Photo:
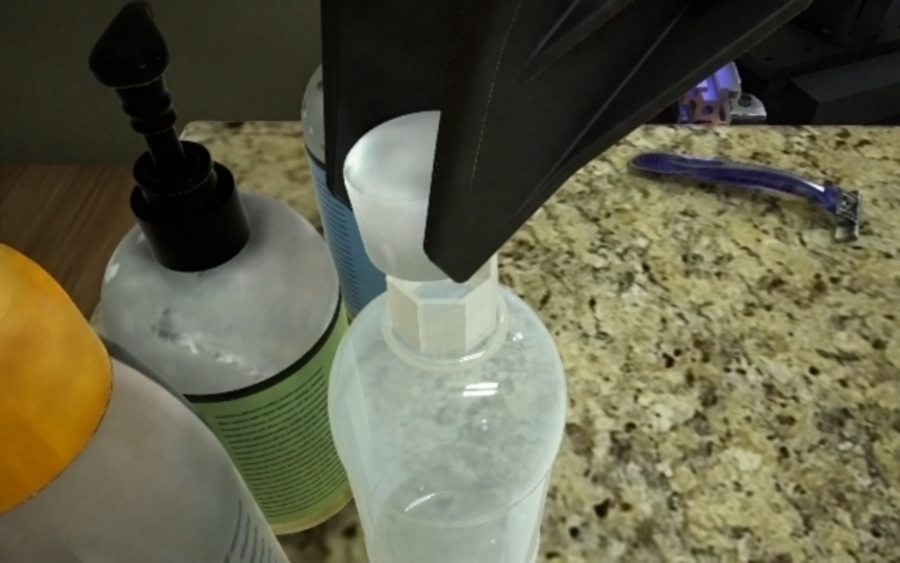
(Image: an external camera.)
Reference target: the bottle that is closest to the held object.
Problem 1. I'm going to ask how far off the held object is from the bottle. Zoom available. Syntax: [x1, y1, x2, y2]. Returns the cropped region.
[320, 70, 600, 350]
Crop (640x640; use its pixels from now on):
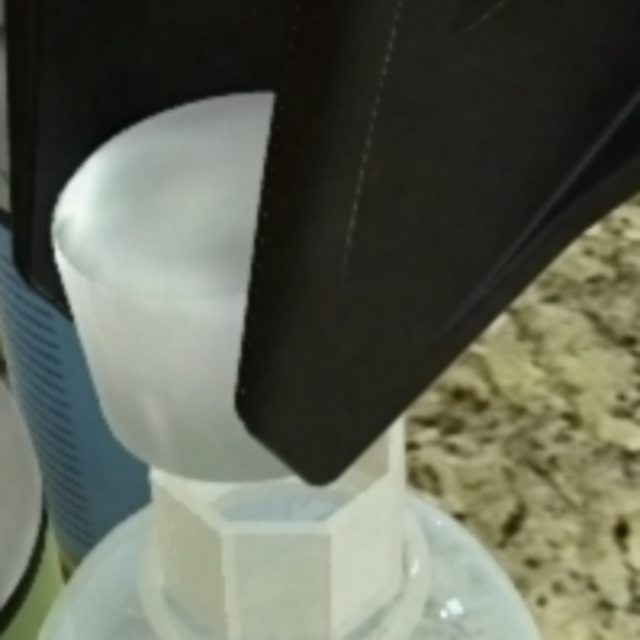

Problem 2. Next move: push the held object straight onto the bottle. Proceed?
No. Tilt the held object's top 8 deg right and 4 deg closer to the camera, pivoting on its bottom. Move the held object 1 mm right and 4 mm closer to the camera. Then guide it straight on.

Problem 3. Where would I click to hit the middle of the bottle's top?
[278, 438]

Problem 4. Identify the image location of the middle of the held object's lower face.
[264, 367]

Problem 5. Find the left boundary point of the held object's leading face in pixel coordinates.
[102, 392]

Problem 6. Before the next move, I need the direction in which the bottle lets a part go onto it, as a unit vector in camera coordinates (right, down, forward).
[0.02, 0.66, 0.75]

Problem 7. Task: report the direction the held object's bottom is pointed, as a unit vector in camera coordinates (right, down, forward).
[0.16, 0.71, 0.69]

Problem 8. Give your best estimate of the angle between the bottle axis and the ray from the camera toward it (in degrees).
43 deg

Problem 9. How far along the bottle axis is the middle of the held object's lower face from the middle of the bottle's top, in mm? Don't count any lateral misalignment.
4 mm

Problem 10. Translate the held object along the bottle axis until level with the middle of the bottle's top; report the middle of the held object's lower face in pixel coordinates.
[266, 403]
